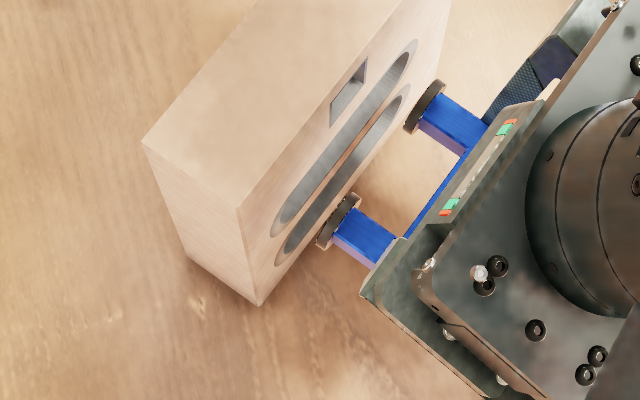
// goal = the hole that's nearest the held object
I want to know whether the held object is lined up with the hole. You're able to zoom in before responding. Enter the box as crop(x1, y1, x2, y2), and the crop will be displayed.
crop(210, 0, 550, 340)
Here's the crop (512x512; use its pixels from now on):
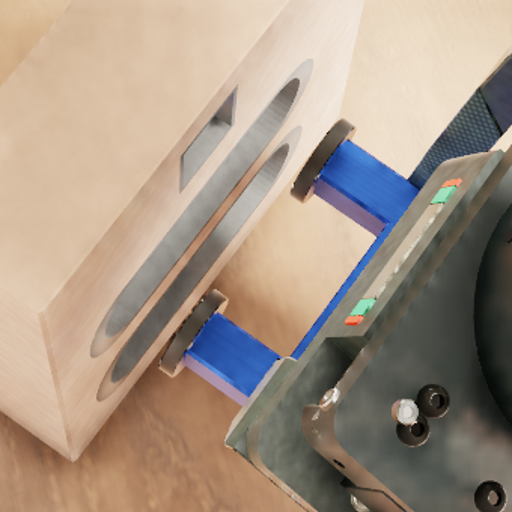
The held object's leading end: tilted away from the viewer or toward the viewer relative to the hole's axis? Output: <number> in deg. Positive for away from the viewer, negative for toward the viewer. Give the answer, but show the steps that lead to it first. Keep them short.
If it were straight, the held object would be seen about 80° from end-on
It's seen about 84° from end-on
Its rear end leans 84 - 80 = 4° away from the viewer, so its leading end points toward the viewer
Answer: -4
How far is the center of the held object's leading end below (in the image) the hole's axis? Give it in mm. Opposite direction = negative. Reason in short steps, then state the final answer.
Leading end at (252, 240), hole at (204, 206)
Gap along the axis ≈ 13.7 mm
Pushed straight in, it lands at (204, 208)
Its miss has a component of 1.8 px toward the bottom of the picture
Scale that way ≈ 4.32 px/mm
Offset = 1.8 / 4.32 = 0.4 mm
Answer: 0.4
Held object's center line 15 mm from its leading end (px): (305, 278)
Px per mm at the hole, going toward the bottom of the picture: 4.3
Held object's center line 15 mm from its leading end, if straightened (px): (305, 276)
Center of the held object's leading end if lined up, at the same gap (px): (253, 239)
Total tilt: 4°
